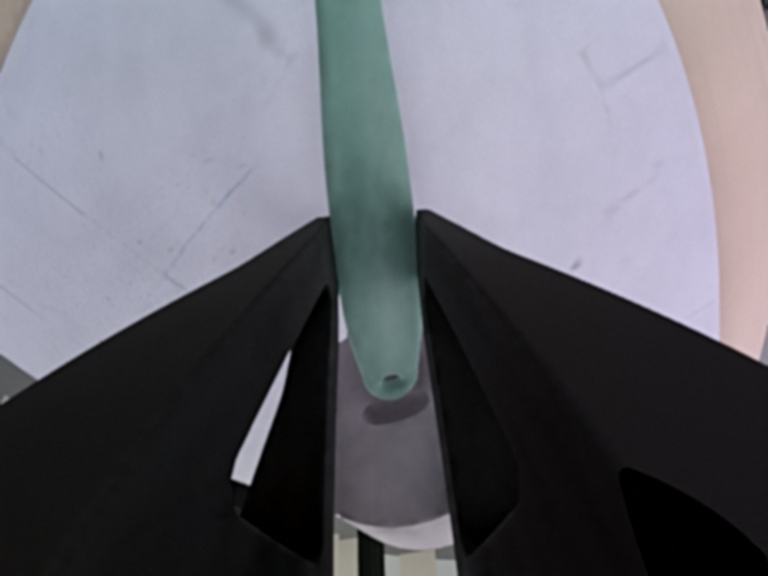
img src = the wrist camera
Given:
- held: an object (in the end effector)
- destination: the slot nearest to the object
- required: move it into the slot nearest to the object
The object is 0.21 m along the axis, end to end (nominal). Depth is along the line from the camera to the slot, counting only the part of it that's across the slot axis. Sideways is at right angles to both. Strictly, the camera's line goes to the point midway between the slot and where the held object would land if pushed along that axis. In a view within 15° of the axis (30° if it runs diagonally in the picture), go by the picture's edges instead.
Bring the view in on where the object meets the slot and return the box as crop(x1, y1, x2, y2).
crop(200, 150, 550, 500)
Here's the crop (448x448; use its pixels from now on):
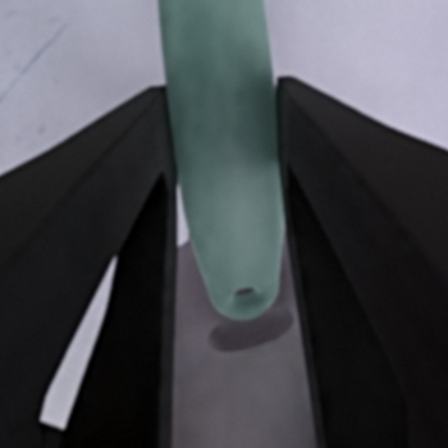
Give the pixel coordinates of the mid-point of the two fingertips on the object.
(224, 115)
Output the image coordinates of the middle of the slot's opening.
(250, 329)
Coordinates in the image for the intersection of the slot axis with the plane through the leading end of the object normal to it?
(247, 324)
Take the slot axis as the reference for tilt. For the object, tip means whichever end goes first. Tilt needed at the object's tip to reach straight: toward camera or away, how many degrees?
Away, 7°
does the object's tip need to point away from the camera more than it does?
yes
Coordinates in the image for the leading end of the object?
(246, 316)
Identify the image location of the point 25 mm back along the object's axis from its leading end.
(236, 227)
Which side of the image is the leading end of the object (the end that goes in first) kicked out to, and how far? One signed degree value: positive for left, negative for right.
13°
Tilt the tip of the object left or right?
Right
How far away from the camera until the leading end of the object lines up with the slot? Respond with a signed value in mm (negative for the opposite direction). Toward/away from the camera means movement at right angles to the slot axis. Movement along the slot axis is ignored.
-2
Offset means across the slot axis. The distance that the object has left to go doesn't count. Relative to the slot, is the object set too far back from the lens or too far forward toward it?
Too far back from the lens, 2 mm.
